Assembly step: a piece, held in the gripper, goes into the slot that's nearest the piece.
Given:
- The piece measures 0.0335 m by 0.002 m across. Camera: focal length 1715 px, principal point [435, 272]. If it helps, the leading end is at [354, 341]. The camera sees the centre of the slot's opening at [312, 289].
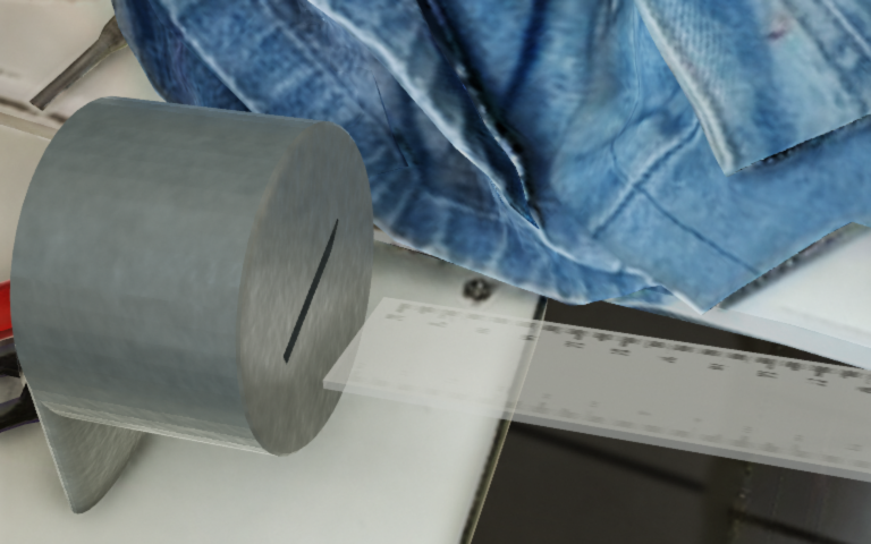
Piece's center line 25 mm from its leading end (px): [465, 358]
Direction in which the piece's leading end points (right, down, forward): [-0.94, -0.13, 0.33]
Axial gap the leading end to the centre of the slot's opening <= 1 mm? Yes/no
No
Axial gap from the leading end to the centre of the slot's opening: 4.8 mm
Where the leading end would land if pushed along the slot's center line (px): [334, 337]
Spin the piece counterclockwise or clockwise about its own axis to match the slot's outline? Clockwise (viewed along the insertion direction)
Counterclockwise
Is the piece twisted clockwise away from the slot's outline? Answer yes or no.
Yes
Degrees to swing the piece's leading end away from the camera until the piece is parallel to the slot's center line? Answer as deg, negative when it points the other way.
-1
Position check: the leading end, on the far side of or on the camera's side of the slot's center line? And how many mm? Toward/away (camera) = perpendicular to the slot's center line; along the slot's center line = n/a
16.2 mm to the far side
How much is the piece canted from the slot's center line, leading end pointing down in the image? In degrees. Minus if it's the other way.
0
